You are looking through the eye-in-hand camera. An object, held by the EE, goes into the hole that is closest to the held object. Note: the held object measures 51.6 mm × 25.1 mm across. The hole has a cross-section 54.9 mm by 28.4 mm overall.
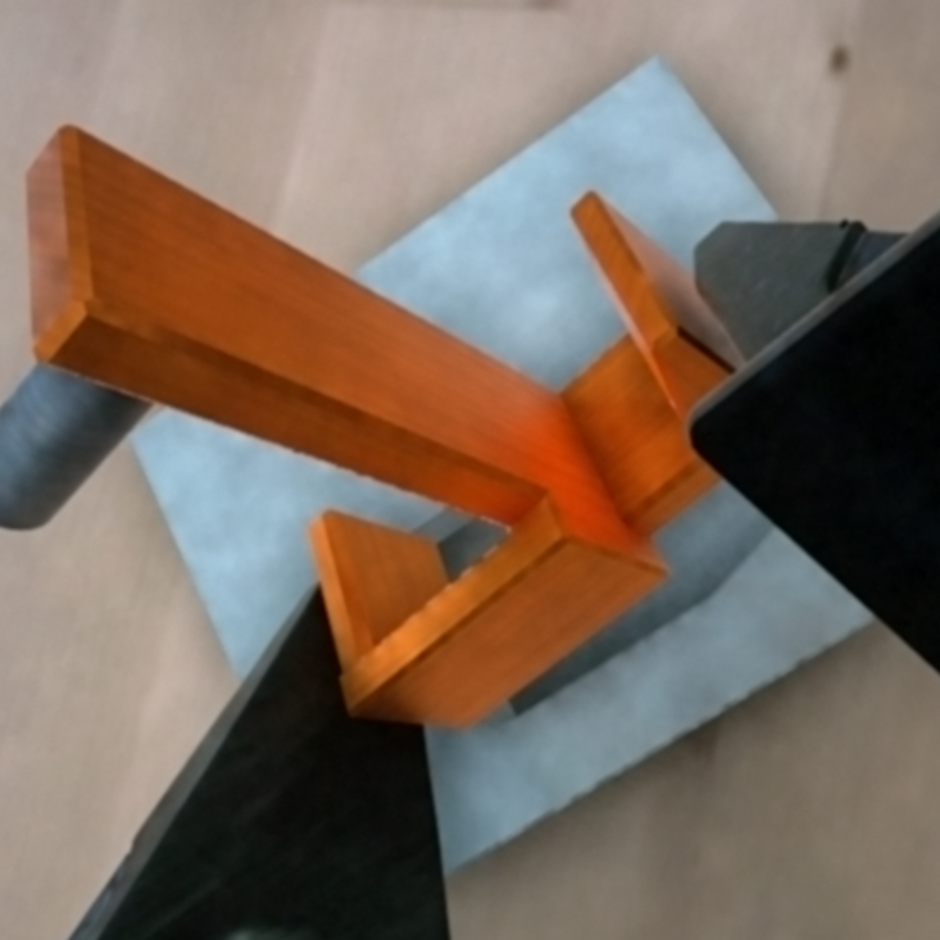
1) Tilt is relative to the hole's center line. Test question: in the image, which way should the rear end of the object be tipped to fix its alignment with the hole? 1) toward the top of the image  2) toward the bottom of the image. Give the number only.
2
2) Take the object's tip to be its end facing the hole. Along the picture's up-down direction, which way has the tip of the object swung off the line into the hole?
Downward
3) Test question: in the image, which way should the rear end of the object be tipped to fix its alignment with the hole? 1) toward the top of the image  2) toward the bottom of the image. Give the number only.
2
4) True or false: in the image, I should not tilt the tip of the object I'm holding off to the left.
False
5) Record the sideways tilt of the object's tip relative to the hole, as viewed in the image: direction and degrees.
Right, 21°
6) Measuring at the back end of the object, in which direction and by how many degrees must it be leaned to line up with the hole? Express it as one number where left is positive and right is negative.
-21°
